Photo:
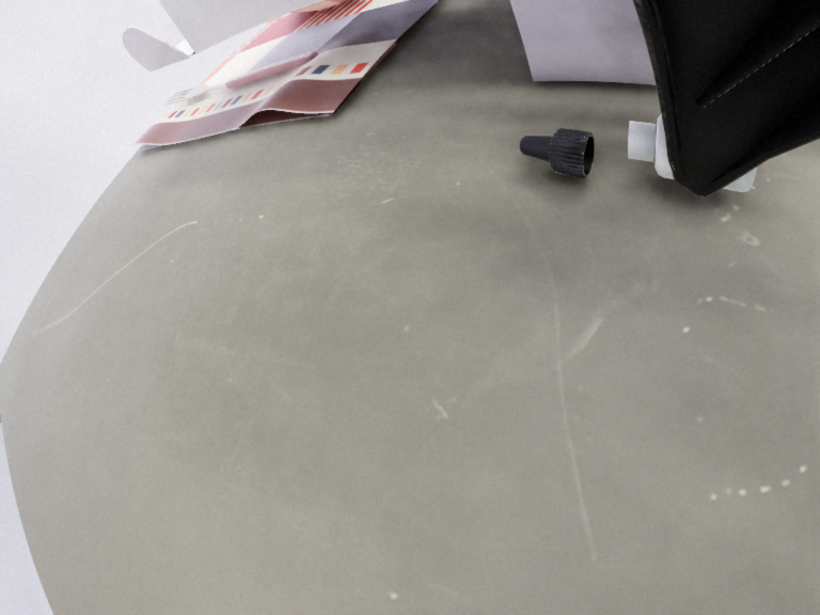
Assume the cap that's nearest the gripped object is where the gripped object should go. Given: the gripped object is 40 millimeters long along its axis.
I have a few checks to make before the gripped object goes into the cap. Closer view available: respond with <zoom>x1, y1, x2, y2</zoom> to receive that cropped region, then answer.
<zoom>540, 60, 700, 220</zoom>
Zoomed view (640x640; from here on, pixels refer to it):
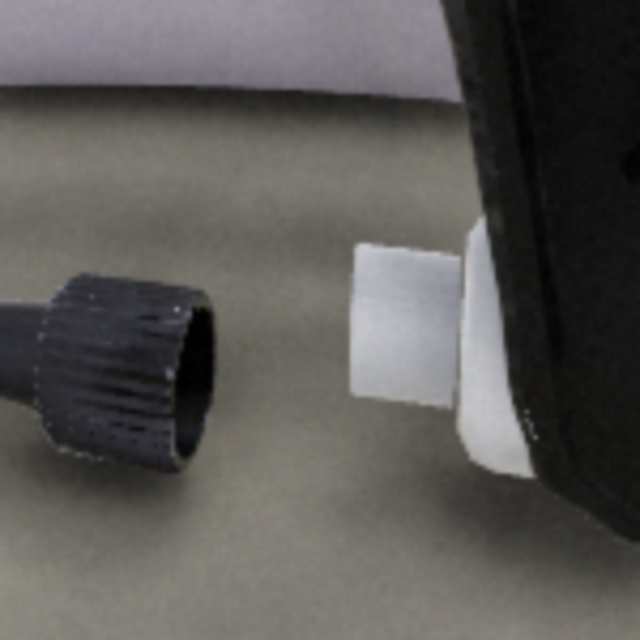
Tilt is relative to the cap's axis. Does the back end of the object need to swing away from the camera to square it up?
No
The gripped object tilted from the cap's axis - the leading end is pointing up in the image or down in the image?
down
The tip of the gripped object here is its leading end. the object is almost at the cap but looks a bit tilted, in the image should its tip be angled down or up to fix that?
its tip should be angled up.
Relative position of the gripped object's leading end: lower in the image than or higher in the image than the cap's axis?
higher
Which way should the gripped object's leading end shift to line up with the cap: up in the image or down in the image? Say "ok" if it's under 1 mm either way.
down
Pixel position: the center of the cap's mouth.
(194, 383)
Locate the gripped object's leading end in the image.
(354, 319)
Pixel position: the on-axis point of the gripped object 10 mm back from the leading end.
(478, 335)
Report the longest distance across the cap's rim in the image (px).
155
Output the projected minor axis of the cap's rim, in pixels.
37
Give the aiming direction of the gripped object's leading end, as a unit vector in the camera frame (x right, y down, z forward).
[-0.85, -0.19, 0.49]
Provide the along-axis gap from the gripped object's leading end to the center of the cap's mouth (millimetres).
12.5
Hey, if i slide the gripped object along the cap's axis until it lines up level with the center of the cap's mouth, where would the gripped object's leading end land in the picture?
(202, 291)
